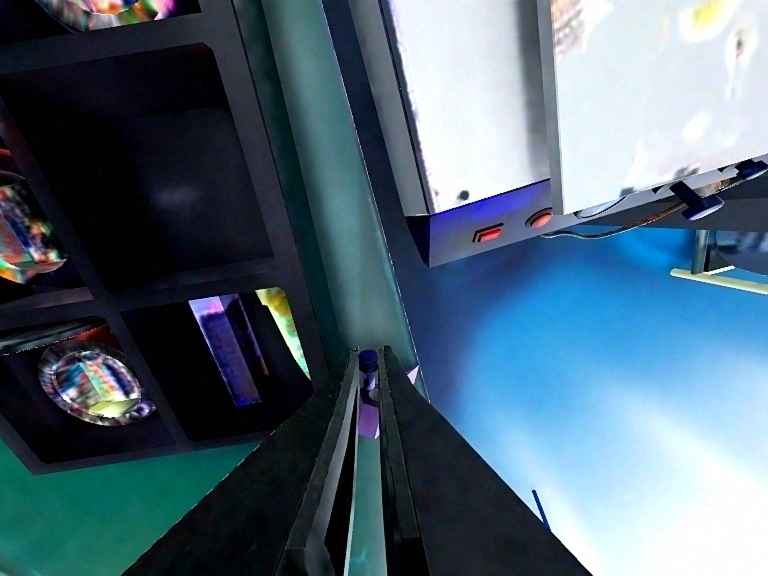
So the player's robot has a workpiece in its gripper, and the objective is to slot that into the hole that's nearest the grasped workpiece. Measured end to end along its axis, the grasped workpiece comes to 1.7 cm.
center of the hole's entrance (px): [376, 394]
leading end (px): [369, 386]
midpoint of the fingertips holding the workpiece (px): [368, 358]
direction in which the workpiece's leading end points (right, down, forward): [0.00, 0.93, 0.38]
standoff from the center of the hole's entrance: 2.2 mm
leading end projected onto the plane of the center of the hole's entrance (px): [368, 390]
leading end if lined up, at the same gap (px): [377, 390]
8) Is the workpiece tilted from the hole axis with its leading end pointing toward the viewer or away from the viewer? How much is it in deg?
away, 6°
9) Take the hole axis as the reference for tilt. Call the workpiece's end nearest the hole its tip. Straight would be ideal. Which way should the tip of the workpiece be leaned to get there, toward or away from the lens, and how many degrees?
Toward the lens, 6°
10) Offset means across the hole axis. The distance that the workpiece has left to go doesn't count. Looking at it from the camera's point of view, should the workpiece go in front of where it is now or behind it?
front
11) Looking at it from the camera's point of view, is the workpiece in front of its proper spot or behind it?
behind
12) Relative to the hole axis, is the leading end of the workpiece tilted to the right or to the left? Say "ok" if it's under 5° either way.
right
